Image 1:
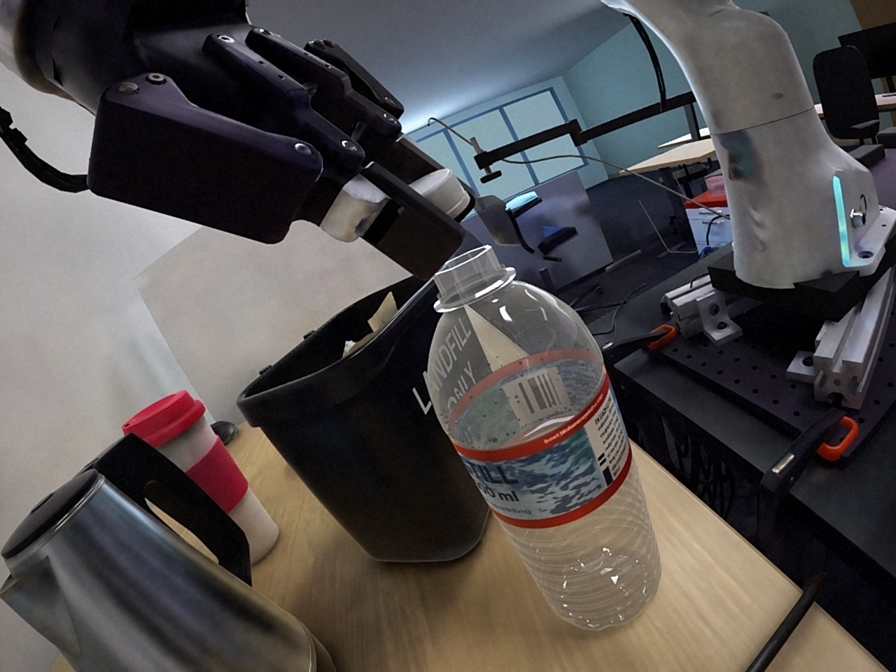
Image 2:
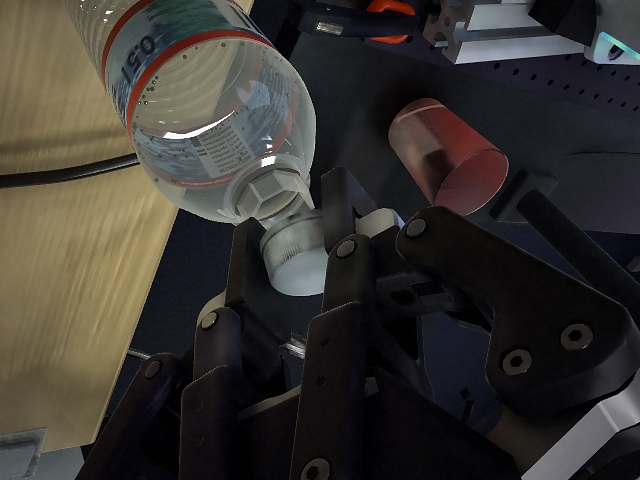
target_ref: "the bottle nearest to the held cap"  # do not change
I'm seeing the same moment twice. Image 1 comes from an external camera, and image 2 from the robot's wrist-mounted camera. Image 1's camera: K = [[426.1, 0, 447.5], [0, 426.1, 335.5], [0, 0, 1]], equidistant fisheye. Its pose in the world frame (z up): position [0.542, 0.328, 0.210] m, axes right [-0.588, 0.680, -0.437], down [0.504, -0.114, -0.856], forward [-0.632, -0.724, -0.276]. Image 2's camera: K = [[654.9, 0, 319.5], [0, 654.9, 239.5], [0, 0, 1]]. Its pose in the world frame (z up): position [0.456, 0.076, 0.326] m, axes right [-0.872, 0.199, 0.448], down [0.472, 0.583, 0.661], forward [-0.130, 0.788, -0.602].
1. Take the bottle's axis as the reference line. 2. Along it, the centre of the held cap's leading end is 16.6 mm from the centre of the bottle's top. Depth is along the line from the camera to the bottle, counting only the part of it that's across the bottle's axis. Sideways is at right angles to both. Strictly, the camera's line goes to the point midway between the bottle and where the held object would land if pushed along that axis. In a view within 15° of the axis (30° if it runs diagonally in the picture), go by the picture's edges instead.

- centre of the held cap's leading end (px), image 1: [433, 218]
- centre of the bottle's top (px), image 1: [460, 259]
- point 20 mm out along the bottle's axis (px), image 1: [434, 206]
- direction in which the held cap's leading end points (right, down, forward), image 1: [0.49, 0.72, 0.50]
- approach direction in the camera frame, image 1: [0.44, 0.86, 0.28]
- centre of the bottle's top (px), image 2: [281, 215]
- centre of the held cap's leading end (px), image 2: [307, 237]
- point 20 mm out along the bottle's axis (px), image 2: [309, 258]
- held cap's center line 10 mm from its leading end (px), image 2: [315, 266]
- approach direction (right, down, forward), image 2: [-0.45, -0.66, 0.60]
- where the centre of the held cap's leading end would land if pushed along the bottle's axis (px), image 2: [284, 202]
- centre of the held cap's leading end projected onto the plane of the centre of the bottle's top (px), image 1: [454, 260]

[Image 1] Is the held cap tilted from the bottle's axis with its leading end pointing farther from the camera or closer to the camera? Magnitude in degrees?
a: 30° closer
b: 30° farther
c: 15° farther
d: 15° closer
c

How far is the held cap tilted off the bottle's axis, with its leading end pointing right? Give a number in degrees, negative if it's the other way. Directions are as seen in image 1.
5

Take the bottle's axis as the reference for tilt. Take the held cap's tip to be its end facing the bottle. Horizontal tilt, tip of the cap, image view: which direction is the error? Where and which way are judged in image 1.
Right

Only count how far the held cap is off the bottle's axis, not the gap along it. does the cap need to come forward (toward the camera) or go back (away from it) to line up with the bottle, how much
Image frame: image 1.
forward, 4.8 mm

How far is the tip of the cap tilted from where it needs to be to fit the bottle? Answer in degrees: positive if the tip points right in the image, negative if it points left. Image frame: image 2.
+15°

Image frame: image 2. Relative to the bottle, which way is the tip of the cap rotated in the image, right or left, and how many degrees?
Right, 15 degrees

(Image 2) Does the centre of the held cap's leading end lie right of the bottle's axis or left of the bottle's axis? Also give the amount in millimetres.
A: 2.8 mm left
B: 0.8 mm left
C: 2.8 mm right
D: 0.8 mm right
C
